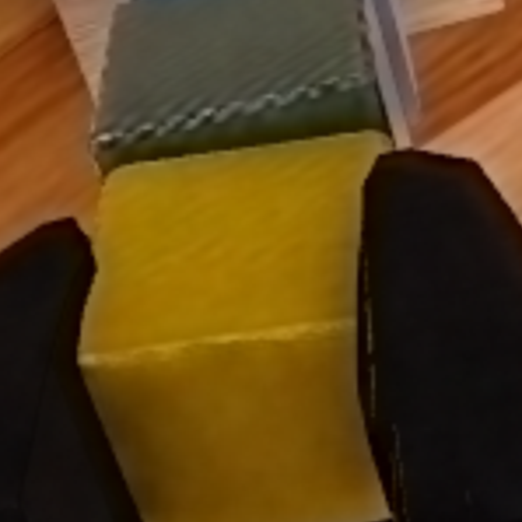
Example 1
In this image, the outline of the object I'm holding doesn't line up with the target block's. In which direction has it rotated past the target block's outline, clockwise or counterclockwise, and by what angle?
Clockwise, 6°.
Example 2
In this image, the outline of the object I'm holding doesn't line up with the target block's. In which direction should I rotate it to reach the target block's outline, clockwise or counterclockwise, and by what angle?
Counterclockwise, 6°.
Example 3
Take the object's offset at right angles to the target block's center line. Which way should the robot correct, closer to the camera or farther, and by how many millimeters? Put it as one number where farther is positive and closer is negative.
-3.7 mm
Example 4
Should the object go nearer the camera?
Yes
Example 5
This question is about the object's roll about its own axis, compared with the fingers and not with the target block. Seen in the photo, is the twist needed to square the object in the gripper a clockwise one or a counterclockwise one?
It's a counterclockwise twist.
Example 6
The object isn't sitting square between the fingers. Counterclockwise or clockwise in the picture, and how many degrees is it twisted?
Clockwise, 6°
